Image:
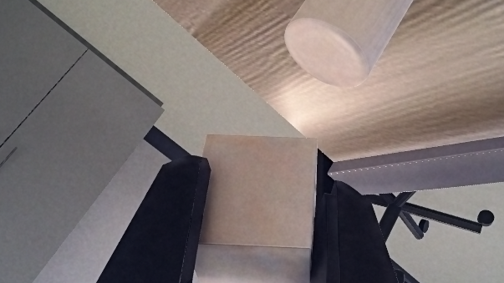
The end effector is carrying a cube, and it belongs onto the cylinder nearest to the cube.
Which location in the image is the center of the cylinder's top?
[324, 56]

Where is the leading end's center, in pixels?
[264, 168]

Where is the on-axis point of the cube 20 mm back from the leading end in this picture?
[257, 232]

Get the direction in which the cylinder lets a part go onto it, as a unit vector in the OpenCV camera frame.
[0.48, -0.79, 0.38]

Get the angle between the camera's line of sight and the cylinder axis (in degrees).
56.3

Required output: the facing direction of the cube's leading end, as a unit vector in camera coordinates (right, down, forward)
[0.07, -0.81, 0.58]

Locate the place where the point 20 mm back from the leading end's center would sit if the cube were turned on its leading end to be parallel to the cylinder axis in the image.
[226, 228]

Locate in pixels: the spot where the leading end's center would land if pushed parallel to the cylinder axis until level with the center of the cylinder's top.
[334, 59]

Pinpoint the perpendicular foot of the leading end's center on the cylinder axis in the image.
[254, 164]

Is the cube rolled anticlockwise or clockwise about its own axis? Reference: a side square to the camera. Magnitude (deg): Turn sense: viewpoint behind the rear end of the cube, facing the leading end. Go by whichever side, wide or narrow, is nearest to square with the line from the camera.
7.8° anticlockwise

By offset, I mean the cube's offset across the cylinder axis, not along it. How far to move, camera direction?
1.6 mm away from the camera.

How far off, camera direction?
1.6 mm too close to the camera.

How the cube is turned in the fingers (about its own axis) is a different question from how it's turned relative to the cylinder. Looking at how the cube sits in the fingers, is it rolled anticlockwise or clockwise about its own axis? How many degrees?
12.7° anticlockwise

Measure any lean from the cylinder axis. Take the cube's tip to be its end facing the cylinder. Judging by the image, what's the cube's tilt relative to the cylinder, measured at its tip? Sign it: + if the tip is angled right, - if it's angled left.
-20.5°

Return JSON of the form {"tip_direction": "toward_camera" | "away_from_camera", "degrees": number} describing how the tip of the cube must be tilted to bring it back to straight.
{"tip_direction": "toward_camera", "degrees": 17.5}
